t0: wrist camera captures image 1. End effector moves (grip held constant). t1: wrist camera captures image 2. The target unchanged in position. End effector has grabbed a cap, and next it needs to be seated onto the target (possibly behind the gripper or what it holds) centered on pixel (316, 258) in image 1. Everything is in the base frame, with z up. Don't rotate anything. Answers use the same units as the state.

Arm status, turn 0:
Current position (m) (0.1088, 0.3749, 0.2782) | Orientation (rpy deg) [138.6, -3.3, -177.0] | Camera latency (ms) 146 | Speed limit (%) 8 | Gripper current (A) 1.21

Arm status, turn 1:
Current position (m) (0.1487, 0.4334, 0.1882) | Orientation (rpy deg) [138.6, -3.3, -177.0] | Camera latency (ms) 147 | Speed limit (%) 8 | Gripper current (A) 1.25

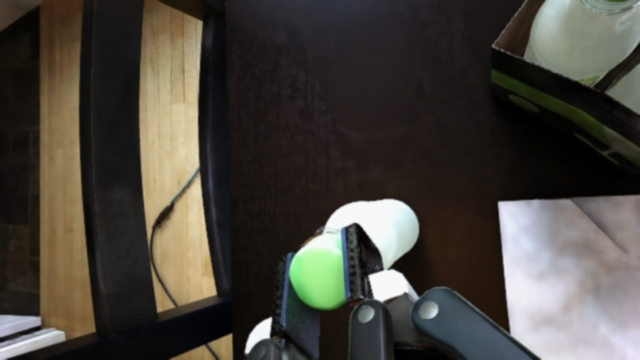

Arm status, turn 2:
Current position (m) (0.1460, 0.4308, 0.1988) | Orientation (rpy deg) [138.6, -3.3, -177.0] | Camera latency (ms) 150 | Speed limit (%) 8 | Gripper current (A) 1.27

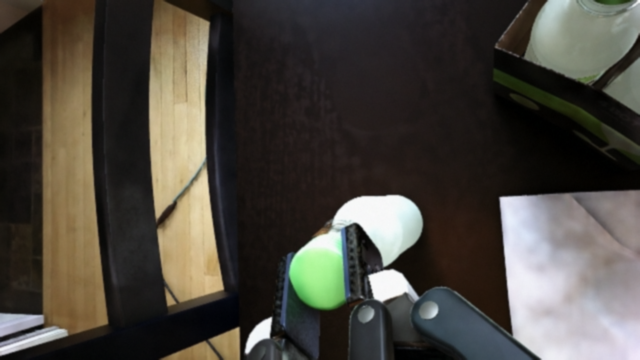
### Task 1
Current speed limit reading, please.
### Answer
8%
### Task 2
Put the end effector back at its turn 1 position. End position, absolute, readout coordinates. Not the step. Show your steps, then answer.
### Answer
Now at (0.1460, 0.4308, 0.1988)
Move by (0.0027, 0.0026, -0.0106)
x: 0.1460 + 0.0027 = 0.1487
y: 0.4308 + 0.0026 = 0.4334
z: 0.1988 - 0.0106 = 0.1882
Answer: (0.1487, 0.4334, 0.1882)
